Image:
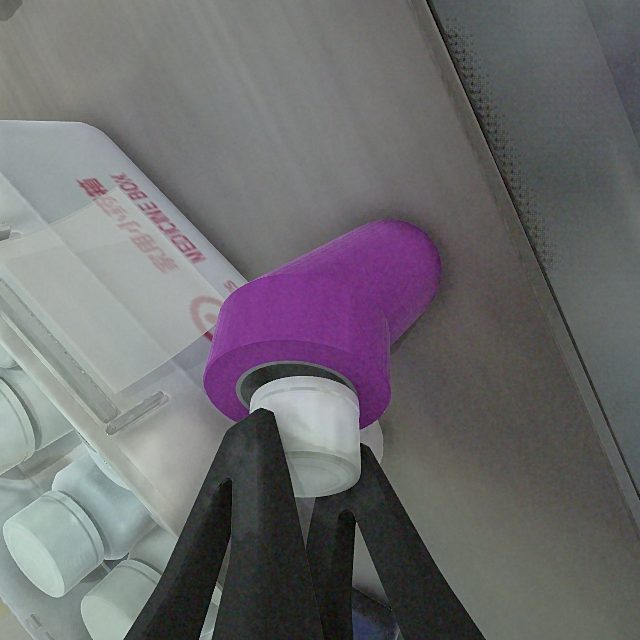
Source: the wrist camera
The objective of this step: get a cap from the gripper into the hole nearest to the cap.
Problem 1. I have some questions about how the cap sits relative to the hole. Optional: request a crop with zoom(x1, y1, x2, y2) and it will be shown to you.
zoom(220, 300, 450, 530)
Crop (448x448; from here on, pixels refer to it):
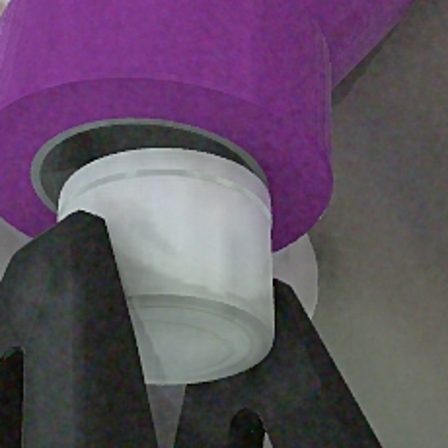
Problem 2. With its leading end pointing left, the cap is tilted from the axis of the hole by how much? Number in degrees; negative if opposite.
+3
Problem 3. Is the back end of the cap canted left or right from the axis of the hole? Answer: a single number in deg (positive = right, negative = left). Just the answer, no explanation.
+3
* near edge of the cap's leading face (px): (171, 148)
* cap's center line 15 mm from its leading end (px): (162, 320)
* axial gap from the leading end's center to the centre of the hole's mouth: 1 mm
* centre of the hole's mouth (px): (149, 187)
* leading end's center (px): (165, 206)
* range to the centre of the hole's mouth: 12.7 cm
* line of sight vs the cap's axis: 60°
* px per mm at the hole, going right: 8.1
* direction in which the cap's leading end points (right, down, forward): [0.00, -0.77, 0.64]
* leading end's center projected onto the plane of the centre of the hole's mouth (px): (166, 196)
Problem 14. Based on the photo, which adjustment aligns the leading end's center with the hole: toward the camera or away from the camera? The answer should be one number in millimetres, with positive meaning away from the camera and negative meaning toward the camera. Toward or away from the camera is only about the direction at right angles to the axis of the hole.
-2
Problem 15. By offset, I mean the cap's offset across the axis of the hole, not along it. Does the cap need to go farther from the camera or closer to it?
Closer to the camera, by 2 mm.
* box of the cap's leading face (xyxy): [59, 147, 270, 256]
